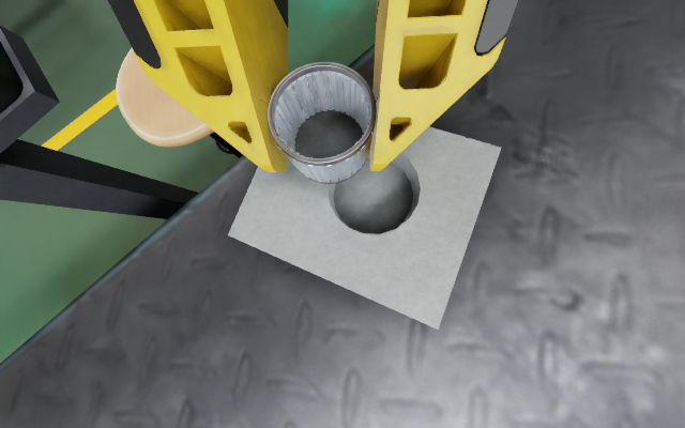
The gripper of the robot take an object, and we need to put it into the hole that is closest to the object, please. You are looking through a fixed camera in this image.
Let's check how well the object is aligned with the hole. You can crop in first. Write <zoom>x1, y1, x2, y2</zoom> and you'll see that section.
<zoom>200, 10, 450, 260</zoom>
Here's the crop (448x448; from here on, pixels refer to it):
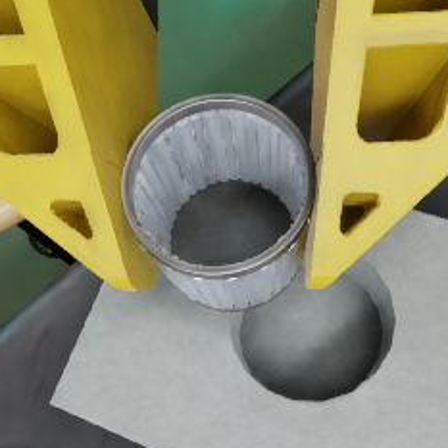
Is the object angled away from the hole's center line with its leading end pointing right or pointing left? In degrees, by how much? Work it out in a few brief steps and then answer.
Leading end at (233, 243)
20 mm back along its center line: (219, 189)
If it were straight, that would be at (211, 189)
The difference has a component of 7.9 px right
At about 5.93 px/mm, that's 7.9 / 5.93 = 1.3 mm
Its upper end leans asin(1.3 / 20) = 4° that way, so its leading end points left
=> 4° left
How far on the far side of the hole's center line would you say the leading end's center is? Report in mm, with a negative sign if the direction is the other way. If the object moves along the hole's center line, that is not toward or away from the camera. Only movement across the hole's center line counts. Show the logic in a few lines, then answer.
Leading end at (233, 243), hole at (310, 319)
Gap along the axis ≈ 4.6 mm
Pushed straight in, it lands at (237, 252)
Its miss has a component of 83.8 px farther from the camera
Scale that way ≈ 4.2 px/mm
Offset = 83.8 / 4.2 = 20.0 mm
=> 20.0
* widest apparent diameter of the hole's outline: 165 px
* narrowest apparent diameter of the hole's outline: 158 px
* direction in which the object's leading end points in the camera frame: [0.06, 0.13, 0.99]
